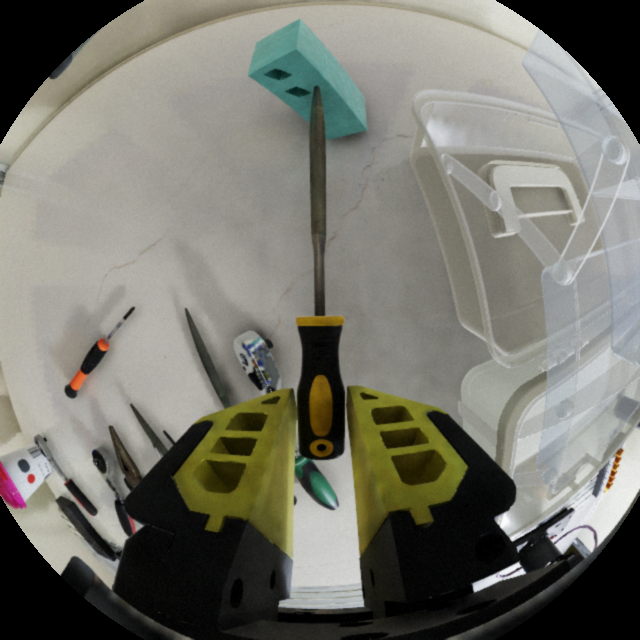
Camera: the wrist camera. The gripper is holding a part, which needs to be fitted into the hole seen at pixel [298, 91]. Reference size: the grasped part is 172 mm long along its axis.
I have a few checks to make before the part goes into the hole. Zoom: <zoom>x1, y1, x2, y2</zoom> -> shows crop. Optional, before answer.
<zoom>270, 30, 390, 150</zoom>
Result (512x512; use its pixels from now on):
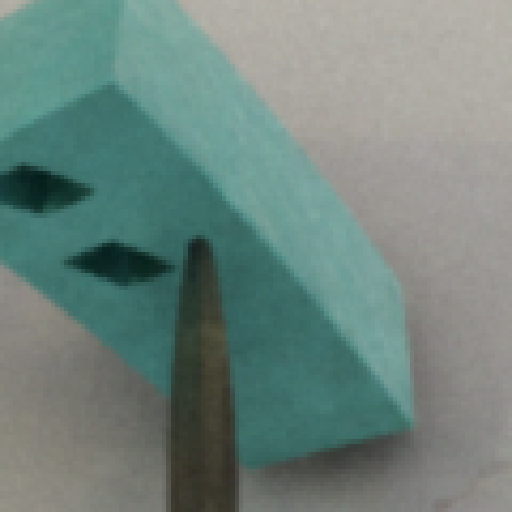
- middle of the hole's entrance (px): [120, 264]
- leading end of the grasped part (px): [199, 240]
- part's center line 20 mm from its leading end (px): [200, 342]
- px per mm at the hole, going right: 8.1
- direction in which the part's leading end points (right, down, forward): [-0.01, -1.00, -0.03]
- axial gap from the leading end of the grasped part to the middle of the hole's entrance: 3 mm
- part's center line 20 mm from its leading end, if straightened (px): [197, 350]
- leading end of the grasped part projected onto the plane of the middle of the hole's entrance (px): [199, 226]
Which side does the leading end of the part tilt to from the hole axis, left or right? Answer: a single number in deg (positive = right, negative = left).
-0.7
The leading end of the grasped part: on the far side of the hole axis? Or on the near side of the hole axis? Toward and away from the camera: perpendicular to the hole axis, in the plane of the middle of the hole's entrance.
near side
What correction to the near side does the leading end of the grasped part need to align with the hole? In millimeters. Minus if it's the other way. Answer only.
-8
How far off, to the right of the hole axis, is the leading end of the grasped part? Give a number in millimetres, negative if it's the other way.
9
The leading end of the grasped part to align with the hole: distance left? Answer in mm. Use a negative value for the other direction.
9
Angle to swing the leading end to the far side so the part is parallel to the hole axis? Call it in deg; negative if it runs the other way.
-4.4
